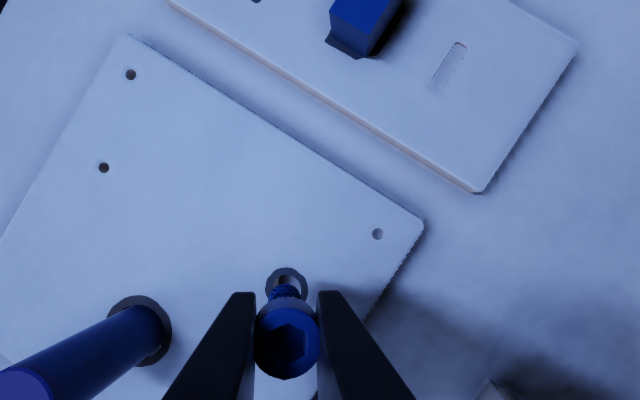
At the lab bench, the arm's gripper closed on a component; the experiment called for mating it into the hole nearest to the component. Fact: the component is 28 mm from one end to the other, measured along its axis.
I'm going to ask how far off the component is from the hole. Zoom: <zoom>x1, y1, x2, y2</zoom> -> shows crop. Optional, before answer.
<zoom>200, 230, 330, 360</zoom>
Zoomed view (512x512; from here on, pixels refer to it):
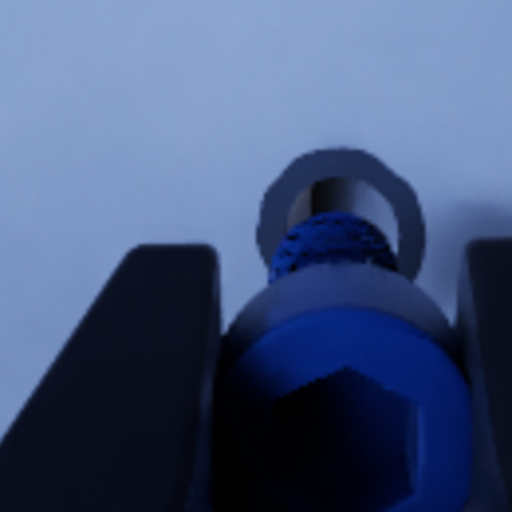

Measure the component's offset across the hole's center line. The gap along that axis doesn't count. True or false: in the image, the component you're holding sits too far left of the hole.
False

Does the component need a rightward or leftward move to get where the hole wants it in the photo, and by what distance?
Leftward, 3 mm

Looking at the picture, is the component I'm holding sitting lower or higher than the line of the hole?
higher

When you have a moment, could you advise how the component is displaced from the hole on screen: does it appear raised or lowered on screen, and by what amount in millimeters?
Raised, 2 mm

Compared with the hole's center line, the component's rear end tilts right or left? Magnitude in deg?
right, 11.4°

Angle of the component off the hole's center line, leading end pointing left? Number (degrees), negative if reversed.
11.4

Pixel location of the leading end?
x=333, y=272

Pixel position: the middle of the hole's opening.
x=341, y=234

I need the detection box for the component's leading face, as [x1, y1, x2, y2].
[269, 209, 397, 335]

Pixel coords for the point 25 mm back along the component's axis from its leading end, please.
x=340, y=422

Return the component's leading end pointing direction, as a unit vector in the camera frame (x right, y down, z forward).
[-0.11, -0.01, 0.99]

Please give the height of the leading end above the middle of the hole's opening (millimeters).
18 mm

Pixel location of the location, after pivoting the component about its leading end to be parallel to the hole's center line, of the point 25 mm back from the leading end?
x=233, y=425

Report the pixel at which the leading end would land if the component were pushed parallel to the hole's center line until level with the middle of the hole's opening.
x=377, y=206
